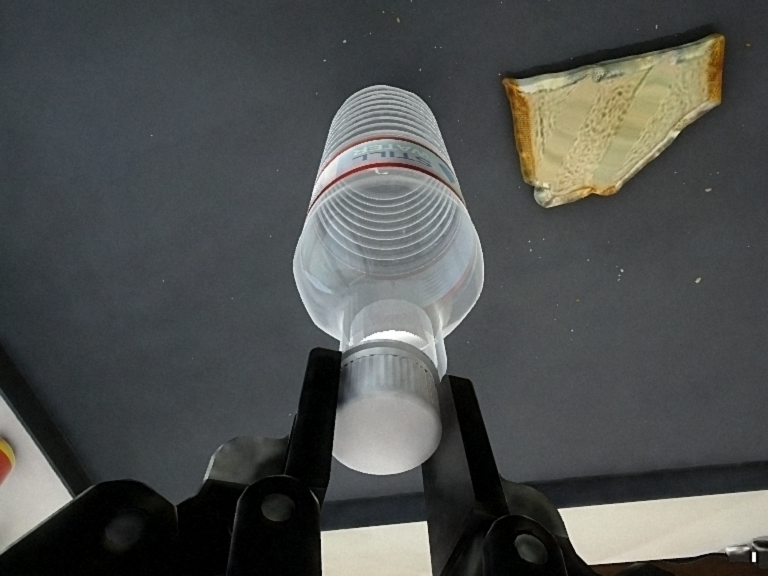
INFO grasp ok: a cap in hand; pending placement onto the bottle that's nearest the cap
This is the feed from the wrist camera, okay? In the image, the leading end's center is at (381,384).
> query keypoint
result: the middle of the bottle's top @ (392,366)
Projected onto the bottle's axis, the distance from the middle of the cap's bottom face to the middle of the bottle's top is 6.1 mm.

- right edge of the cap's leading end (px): (439,382)
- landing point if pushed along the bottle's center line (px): (381,366)
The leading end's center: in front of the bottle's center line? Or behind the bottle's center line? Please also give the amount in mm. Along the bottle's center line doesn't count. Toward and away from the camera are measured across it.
0.0 mm
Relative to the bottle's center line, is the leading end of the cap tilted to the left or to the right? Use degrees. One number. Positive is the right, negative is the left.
0
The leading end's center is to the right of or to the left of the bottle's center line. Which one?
left
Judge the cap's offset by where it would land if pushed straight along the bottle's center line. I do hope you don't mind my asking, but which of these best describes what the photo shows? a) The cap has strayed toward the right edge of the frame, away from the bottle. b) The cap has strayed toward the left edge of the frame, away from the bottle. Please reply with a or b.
b
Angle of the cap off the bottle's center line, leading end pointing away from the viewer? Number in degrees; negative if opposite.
2
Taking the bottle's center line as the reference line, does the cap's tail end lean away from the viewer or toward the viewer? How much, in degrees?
toward, 2°
